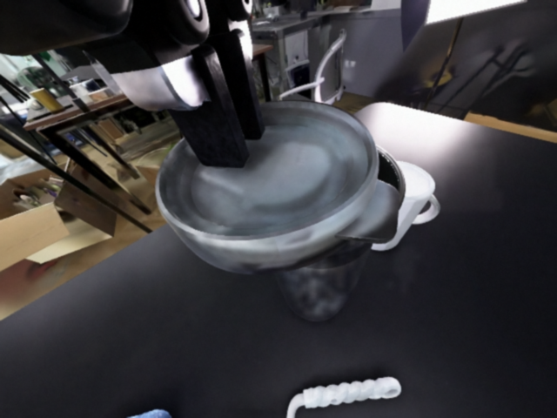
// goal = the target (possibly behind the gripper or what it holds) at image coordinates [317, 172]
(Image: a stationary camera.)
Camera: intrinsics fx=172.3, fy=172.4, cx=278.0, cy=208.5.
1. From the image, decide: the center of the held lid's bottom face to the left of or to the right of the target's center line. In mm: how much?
24.4 mm left

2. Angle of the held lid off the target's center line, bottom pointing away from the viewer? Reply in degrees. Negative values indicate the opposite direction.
1

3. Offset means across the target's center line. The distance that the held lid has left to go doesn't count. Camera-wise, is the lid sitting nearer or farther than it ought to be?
nearer
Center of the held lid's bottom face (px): [270, 181]
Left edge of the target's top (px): [241, 181]
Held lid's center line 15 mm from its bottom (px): [264, 156]
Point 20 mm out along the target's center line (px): [318, 137]
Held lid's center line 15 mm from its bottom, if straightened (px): [264, 155]
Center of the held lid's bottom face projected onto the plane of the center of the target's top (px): [272, 187]
